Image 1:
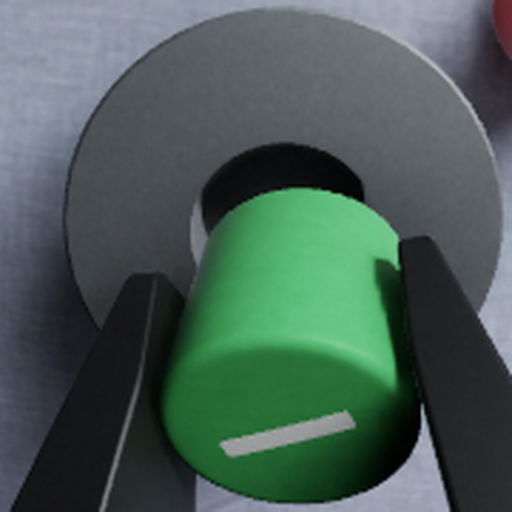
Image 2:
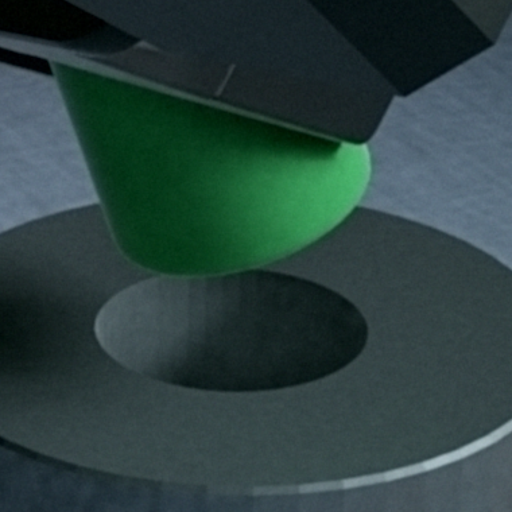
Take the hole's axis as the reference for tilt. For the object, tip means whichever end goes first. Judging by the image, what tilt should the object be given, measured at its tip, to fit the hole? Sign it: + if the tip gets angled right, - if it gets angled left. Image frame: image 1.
-7°
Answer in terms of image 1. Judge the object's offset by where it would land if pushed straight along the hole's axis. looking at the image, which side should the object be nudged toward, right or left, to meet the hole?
left
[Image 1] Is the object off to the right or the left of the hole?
It's off to the right.
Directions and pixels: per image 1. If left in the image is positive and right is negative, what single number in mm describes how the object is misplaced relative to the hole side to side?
-2.5 mm
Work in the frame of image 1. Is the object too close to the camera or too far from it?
Too far
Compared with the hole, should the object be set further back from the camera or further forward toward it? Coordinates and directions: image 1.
Further forward
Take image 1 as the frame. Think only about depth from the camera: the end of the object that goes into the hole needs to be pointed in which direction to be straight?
Away from the camera
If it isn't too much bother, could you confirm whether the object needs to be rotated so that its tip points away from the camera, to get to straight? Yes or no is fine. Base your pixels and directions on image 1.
Yes
